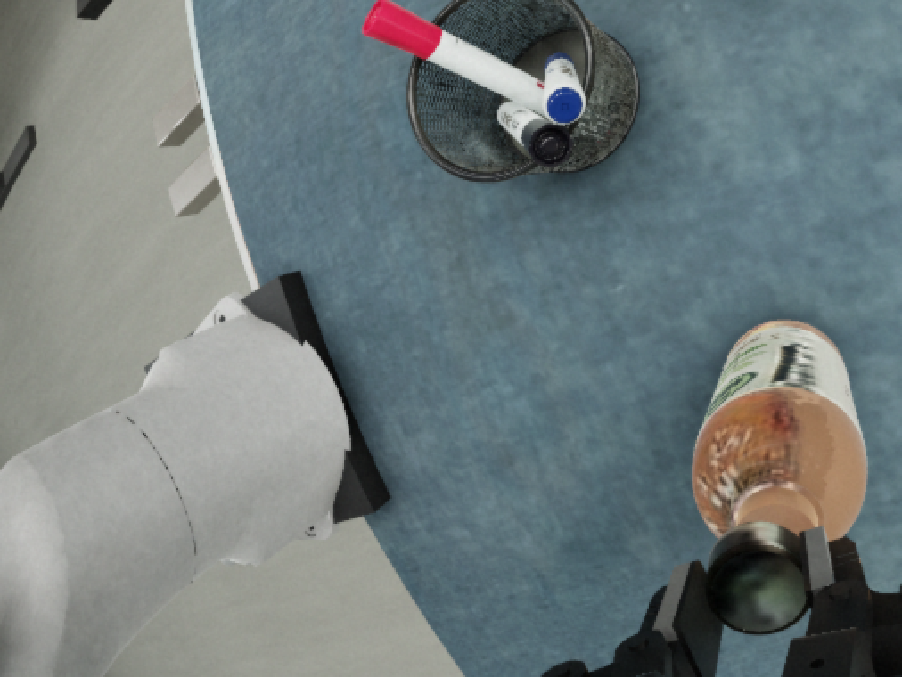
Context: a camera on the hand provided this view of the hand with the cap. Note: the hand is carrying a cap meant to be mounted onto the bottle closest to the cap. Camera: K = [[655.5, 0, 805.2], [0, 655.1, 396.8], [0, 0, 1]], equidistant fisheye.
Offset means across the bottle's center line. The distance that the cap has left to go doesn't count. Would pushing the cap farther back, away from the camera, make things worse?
Yes

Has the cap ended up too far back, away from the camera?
Yes

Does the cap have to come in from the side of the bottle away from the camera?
Yes

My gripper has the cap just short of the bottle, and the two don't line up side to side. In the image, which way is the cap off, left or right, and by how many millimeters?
Left, 4.0 mm

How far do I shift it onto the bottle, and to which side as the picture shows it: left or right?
4.0 mm to the right

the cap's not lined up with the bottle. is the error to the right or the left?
to the left

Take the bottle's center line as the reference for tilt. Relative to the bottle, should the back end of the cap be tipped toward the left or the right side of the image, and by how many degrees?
Toward the left side, 3 degrees

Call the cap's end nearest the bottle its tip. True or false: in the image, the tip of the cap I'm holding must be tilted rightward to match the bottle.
True

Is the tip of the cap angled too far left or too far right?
Too far left

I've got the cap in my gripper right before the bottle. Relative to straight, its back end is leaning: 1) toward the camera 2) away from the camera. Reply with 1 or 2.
1

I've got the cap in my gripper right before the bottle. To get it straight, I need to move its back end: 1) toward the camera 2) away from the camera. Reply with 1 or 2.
2

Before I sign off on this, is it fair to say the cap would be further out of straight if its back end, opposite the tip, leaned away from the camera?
No
